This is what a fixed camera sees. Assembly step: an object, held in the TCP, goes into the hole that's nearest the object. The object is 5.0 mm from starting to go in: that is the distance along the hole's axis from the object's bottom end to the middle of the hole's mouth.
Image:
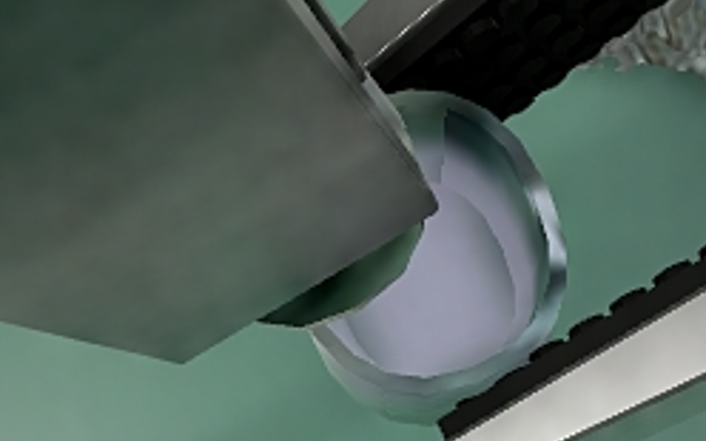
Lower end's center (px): (293, 184)
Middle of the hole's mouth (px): (419, 236)
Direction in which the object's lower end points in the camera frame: [0.29, 0.13, 0.95]
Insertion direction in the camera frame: [0.09, 0.26, 0.96]
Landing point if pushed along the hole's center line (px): (301, 210)

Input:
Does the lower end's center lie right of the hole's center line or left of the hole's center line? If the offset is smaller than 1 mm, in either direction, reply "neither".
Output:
Left

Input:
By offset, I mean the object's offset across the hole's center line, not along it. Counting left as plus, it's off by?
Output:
9.2 mm

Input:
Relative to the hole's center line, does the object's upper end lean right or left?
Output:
Left

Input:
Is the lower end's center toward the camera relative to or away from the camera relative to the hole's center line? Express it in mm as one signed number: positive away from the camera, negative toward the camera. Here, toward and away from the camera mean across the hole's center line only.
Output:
4.6

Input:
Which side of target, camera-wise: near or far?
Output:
Far.

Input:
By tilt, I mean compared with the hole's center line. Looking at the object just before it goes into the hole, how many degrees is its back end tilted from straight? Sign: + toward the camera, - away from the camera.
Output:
+4.8°

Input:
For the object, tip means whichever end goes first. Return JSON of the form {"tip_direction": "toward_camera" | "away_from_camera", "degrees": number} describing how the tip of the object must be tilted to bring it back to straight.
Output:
{"tip_direction": "toward_camera", "degrees": 4.8}
